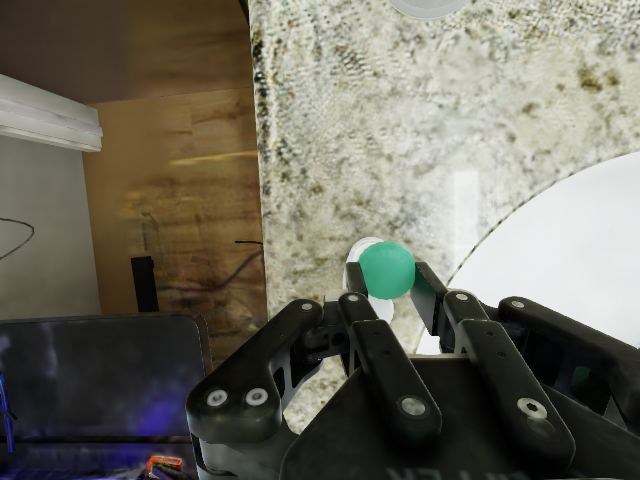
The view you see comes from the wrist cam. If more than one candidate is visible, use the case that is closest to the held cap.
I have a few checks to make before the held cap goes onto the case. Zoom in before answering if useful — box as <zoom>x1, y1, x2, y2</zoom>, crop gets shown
<zoom>340, 220, 450, 330</zoom>
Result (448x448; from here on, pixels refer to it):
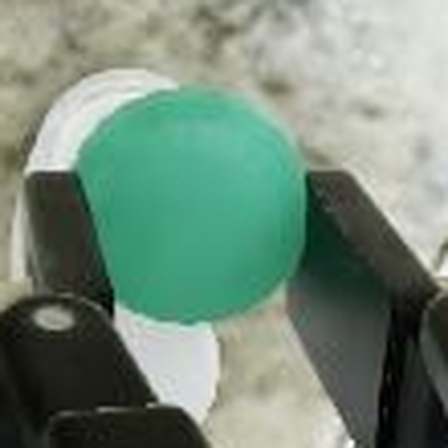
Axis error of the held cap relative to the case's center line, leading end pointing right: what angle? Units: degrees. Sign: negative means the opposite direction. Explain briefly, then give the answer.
Leading end at [183, 197]
10 mm back along its center line: [193, 229]
If it were straight, that would be at [189, 212]
The difference has a component of 4.6 px right
At about 8.07 px/mm, that's 4.6 / 8.07 = 0.6 mm
Its back end leans asin(0.6 / 10) = 3° that way, so its leading end points left
Final answer: -3
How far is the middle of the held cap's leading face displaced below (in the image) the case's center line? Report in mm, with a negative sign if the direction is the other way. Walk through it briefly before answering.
Leading end at [183, 197], case at [128, 169]
Gap along the axis ≈ 29.8 mm
Pushed straight on, it lands at [169, 160]
Its miss has a component of 9.8 px up in the image
Scale that way ≈ 6.26 px/mm
Offset = 9.8 / 6.26 = 1.6 mm
Final answer: -1.6
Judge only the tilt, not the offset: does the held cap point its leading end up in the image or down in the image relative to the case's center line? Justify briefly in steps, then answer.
Leading end at [183, 197]
10 mm back along its center line: [193, 229]
If it were straight, that would be at [189, 212]
The difference has a component of 16.4 px down in the image
At about 7.77 px/mm, that's 16.4 / 7.77 = 2.1 mm
Its back end leans asin(2.1 / 10) = 12° that way, so its leading end points up in the image
Final answer: Up
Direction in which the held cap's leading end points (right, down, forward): [0.07, -0.31, 0.95]
